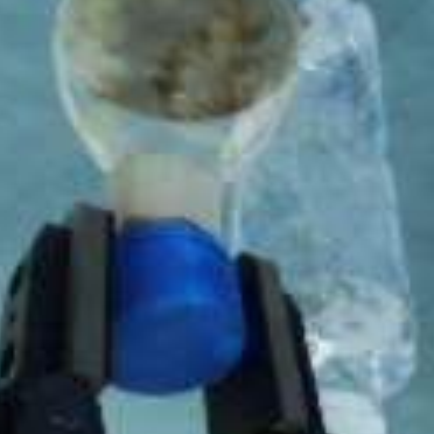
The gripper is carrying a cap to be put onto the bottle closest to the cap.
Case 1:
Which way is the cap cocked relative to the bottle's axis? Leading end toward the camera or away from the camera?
Away
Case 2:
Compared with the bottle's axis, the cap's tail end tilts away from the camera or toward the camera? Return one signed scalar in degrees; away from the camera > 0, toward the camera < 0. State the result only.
-12
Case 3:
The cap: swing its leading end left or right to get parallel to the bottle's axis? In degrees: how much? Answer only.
Right, 9°
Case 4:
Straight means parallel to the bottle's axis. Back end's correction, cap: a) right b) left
b
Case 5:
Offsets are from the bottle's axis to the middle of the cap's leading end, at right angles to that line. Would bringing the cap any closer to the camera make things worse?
No
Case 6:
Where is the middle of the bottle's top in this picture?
[159, 249]
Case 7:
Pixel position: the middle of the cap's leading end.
[158, 277]
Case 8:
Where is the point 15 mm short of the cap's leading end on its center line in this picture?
[165, 339]
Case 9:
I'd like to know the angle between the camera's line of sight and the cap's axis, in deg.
49°
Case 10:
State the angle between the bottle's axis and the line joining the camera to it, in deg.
58°
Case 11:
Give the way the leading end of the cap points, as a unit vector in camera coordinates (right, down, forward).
[-0.11, -0.64, 0.76]
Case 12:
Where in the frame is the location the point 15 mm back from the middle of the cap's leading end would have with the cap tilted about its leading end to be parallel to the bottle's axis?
[151, 348]
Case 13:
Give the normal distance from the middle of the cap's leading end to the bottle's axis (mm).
2.1 mm
